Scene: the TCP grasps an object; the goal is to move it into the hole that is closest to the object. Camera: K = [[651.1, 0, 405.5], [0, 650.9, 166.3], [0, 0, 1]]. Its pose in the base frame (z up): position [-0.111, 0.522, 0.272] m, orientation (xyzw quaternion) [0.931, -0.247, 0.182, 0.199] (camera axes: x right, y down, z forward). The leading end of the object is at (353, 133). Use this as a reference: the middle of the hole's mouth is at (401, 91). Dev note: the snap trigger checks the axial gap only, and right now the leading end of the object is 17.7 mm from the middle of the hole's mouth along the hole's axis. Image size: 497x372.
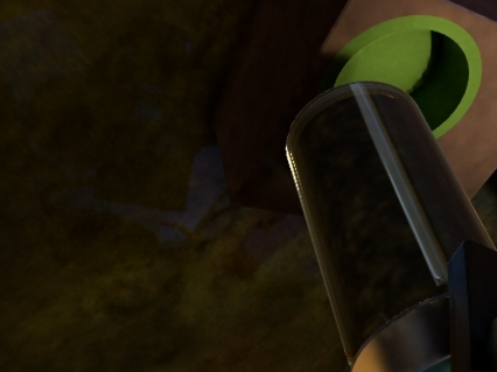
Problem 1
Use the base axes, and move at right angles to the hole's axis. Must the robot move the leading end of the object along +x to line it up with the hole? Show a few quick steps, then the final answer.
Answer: Move right ≈ 20.2 mm, along [0.96, 0.00, 0.27]
Move to the far side ≈ 9.3 mm, along [0.10, -0.93, -0.35]
x: 20.2 × 0.96 + 9.3 × 0.1 = 20.3 mm
=> yes
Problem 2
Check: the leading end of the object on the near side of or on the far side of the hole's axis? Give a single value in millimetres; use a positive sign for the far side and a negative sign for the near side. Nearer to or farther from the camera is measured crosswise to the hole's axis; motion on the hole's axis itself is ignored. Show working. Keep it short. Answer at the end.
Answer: Leading end at (353, 133), hole at (401, 91)
Gap along the axis ≈ 17.7 mm
Pushed straight in, it lands at (338, 99)
Its miss has a component of 20.9 px to the near side
Scale that way ≈ 2.23 px/mm
Offset = 20.9 / 2.23 = 9.4 mm
=> -9.4
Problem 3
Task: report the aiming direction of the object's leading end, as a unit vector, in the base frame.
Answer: [0.26, 0.35, -0.90]
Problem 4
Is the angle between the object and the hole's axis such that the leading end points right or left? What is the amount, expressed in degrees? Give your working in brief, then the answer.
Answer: Leading end at (353, 133)
50 mm back along its center line: (404, 254)
If it were straight, that would be at (405, 255)
The difference has a component of 0.7 px left
At about 3.82 px/mm, that's 0.7 / 3.82 = 0.2 mm
Its back end leans asin(0.2 / 50) = 0° that way
=> 0 degrees
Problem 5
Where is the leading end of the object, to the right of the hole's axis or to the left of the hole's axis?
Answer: left
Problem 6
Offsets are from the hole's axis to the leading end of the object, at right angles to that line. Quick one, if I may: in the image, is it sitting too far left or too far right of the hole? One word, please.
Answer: left
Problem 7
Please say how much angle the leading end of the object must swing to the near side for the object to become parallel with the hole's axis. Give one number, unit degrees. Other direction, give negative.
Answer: 1
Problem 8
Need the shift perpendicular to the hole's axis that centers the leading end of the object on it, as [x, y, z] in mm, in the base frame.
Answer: [20.3, -8.7, 2.2]
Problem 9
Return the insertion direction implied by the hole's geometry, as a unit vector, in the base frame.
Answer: [0.25, 0.36, -0.90]
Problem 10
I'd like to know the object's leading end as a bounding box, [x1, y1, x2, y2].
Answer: [286, 78, 416, 182]
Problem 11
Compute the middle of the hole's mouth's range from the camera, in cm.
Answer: 22.4 cm
